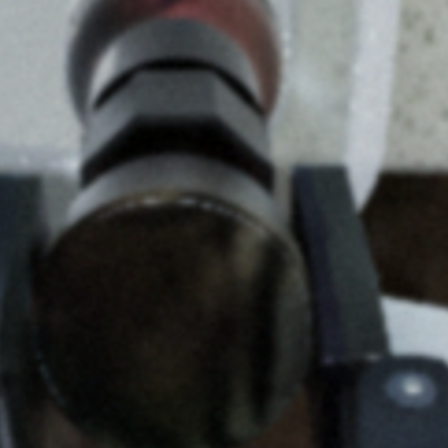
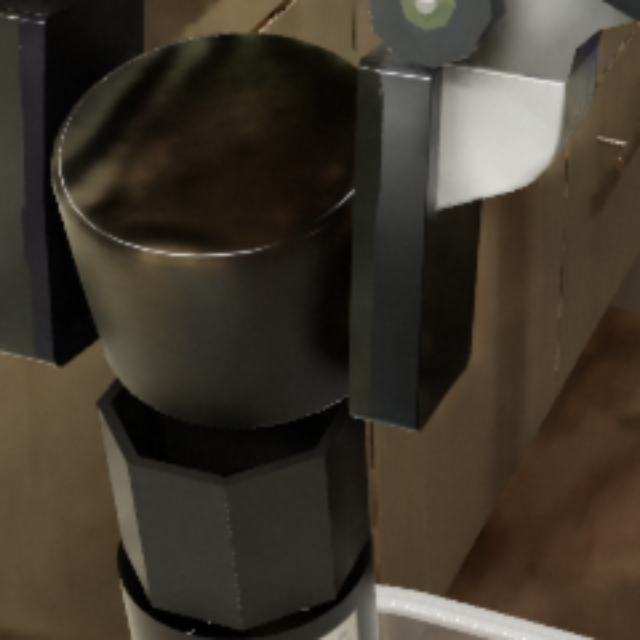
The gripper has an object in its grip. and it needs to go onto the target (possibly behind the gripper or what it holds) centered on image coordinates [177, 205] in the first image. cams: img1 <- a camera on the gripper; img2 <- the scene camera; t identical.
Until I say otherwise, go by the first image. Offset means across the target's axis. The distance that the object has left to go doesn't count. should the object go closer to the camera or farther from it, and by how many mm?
closer to the camera, 8 mm
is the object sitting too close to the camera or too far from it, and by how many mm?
too far from the camera, 8 mm
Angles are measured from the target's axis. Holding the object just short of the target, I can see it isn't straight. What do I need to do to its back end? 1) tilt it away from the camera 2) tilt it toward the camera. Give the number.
1
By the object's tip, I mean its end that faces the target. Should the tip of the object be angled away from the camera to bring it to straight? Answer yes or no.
no
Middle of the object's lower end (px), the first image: (174, 275)
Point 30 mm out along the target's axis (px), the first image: (179, 309)
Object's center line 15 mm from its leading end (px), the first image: (173, 308)
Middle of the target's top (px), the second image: (230, 397)
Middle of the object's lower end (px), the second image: (257, 309)
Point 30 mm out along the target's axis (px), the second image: (202, 161)
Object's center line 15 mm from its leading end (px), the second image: (236, 211)
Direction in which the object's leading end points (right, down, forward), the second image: [0.02, 0.62, 0.78]
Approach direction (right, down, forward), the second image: [-0.02, 0.76, 0.65]
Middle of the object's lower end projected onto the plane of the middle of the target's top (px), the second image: (261, 358)
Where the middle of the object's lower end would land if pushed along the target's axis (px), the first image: (174, 253)
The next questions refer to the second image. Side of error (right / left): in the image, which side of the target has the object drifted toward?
Right
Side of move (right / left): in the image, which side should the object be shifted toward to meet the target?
Left
